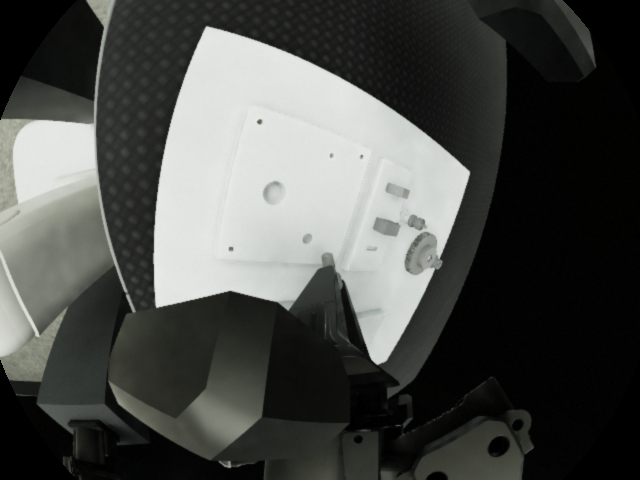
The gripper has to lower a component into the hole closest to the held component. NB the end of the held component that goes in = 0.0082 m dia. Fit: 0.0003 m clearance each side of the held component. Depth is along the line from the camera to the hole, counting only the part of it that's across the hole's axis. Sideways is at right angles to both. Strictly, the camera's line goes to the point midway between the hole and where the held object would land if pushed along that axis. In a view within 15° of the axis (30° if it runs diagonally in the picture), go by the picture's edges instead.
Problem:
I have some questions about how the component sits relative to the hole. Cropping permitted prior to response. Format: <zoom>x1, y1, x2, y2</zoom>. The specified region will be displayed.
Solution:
<zoom>260, 200, 360, 300</zoom>
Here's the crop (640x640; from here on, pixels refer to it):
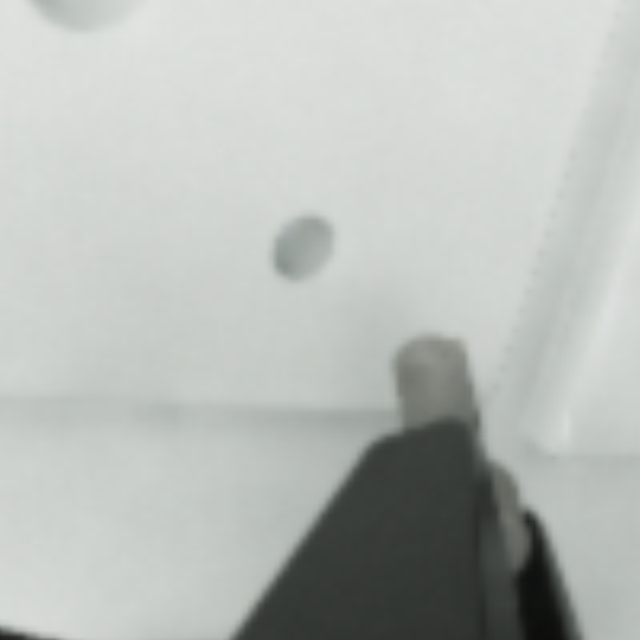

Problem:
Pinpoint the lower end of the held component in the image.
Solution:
[429, 359]

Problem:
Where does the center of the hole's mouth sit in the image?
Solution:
[304, 248]

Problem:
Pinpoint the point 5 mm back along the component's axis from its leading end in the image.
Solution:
[435, 391]

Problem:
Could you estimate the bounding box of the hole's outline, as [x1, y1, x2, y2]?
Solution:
[273, 216, 335, 280]

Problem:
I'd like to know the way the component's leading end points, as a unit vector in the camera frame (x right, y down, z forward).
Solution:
[-0.11, -0.65, 0.75]

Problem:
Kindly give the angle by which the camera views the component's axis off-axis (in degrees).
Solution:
46

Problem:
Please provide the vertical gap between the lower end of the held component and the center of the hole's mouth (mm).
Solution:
31.7

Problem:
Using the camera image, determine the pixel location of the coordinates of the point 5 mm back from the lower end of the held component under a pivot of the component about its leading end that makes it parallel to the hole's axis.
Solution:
[454, 379]

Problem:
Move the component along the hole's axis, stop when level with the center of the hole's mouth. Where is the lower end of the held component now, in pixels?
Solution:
[298, 250]

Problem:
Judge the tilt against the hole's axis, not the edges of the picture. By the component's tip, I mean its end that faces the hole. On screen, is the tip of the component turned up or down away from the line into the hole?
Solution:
up

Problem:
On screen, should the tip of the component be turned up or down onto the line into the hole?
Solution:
down

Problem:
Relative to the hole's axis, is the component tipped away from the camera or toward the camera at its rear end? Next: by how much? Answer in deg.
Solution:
Hard to tell from this view: probably between 21° toward and 8° away. A closer look or another angle would help.
